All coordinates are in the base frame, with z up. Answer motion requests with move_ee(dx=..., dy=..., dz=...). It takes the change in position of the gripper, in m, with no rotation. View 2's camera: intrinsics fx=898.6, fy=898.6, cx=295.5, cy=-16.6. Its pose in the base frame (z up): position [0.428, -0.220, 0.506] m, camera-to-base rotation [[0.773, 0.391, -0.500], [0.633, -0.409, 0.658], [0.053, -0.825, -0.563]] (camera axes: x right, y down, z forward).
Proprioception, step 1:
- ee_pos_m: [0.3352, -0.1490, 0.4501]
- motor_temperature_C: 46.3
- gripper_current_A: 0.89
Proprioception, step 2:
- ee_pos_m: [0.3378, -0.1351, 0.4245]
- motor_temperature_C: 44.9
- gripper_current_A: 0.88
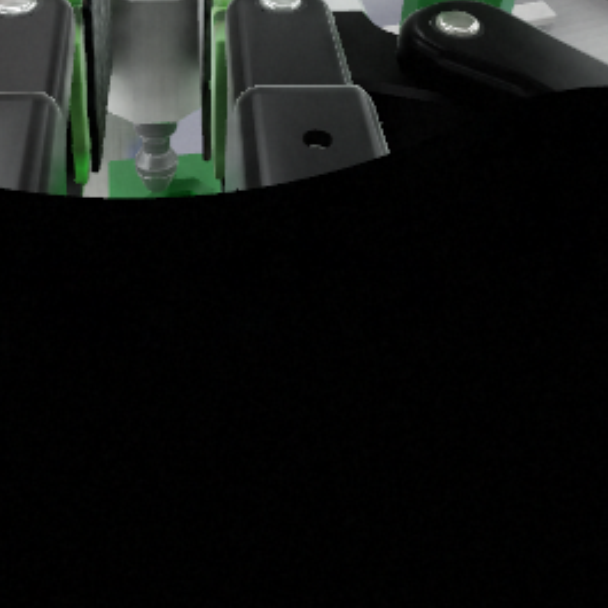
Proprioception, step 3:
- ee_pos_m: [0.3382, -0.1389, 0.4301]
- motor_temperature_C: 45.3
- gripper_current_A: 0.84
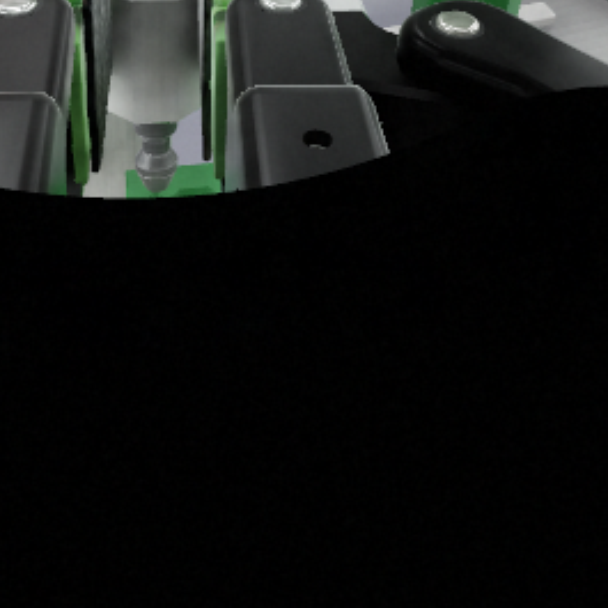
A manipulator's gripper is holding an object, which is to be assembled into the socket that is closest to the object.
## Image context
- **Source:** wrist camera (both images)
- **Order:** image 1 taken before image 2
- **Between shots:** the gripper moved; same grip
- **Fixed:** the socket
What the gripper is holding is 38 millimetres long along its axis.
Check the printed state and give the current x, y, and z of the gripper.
[0.3382, -0.1389, 0.4301]
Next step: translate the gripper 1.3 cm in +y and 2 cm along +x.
move_ee(dx=0.0200, dy=0.0130, dz=0.0000)
